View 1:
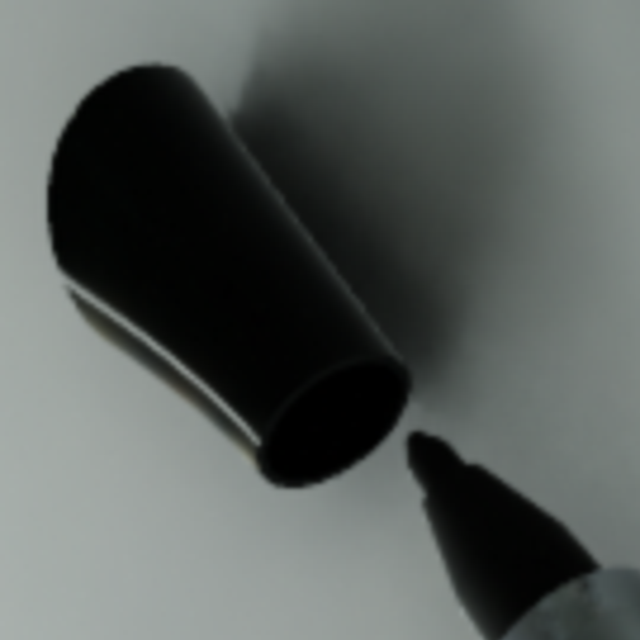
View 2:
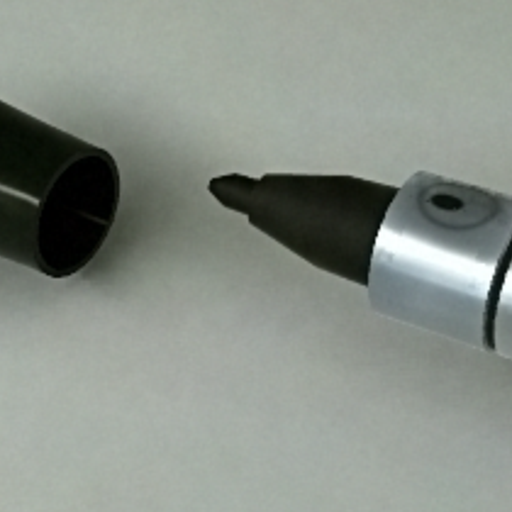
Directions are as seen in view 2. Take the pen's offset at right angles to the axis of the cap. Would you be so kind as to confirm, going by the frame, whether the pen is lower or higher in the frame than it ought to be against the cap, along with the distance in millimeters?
Higher, 8.7 mm
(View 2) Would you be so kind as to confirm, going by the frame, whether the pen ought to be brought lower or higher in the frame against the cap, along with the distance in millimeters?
Lower, 8.7 mm
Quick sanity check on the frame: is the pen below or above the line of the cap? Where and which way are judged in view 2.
Above
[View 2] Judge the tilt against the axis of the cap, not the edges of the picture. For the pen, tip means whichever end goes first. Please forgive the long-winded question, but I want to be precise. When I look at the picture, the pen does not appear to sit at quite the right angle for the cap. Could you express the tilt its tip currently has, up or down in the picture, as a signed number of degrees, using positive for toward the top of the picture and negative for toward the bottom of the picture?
-4°
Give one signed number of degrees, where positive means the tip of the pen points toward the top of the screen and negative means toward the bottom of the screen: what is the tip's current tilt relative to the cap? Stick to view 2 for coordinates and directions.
-4
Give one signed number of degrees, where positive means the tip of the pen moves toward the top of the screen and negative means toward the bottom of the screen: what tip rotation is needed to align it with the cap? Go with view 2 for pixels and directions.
4
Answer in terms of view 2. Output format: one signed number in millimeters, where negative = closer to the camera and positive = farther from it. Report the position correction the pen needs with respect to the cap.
-5.3
